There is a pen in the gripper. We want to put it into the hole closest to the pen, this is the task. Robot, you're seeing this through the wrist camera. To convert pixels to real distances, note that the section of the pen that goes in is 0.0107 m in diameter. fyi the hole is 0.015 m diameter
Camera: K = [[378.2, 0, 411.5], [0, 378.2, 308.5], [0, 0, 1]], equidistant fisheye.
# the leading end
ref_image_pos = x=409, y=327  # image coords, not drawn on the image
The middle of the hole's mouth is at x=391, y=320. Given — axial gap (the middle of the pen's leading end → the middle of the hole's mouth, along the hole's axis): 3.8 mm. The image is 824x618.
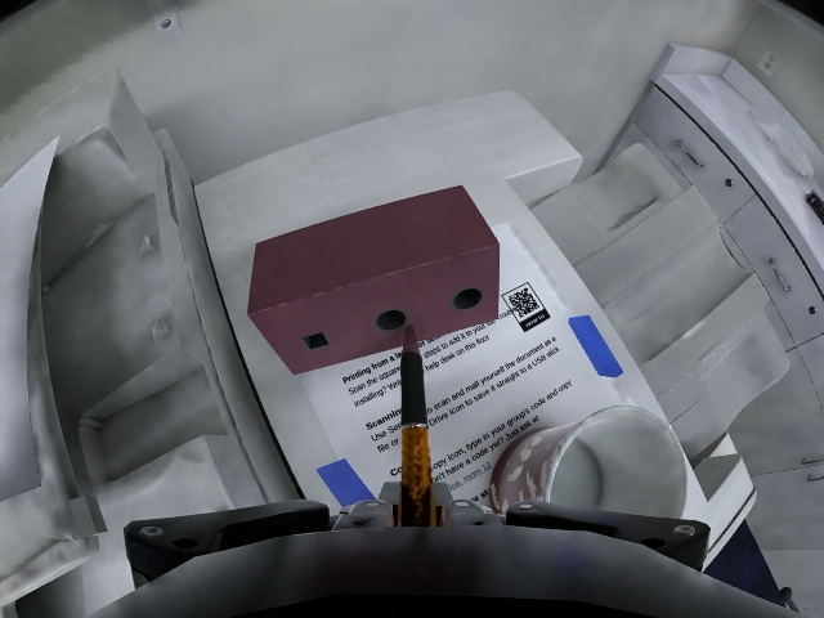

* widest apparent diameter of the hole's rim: 30 px
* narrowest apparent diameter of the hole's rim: 19 px
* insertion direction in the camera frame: [-0.21, -0.73, 0.65]
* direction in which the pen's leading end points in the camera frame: [-0.04, -0.76, 0.64]
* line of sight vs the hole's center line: 50.3°
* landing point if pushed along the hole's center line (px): x=408, y=321
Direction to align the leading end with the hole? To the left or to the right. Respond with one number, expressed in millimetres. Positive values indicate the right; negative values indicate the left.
-8
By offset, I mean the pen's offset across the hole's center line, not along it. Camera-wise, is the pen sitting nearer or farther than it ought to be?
farther
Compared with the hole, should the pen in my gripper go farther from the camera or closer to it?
It should go closer to the camera.
